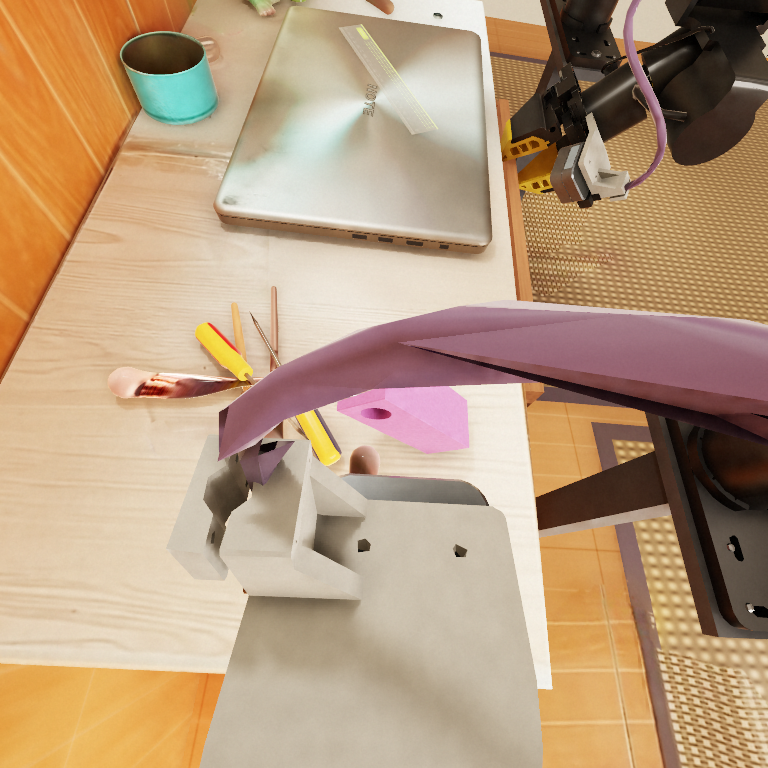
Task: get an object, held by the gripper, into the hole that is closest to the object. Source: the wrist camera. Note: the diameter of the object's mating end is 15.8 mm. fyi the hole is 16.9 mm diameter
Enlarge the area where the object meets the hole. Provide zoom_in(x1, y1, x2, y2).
zoom_in(330, 390, 440, 500)
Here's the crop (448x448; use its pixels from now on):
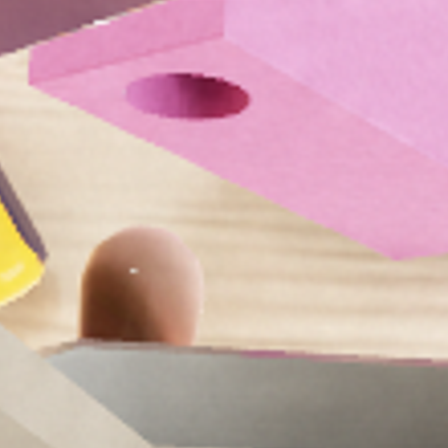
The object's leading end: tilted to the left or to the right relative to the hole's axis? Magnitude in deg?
Left, 1.0°
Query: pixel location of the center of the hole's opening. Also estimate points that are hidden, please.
[186, 97]
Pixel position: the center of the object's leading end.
[145, 230]
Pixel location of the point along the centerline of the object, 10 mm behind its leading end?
[141, 305]
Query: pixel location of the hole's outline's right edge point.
[251, 101]
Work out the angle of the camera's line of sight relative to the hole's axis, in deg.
68.9°
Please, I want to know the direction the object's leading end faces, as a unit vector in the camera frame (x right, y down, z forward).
[0.03, -0.84, 0.54]
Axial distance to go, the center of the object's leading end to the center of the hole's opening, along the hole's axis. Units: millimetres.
18 mm
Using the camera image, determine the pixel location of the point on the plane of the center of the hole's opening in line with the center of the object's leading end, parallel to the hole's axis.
[155, 95]
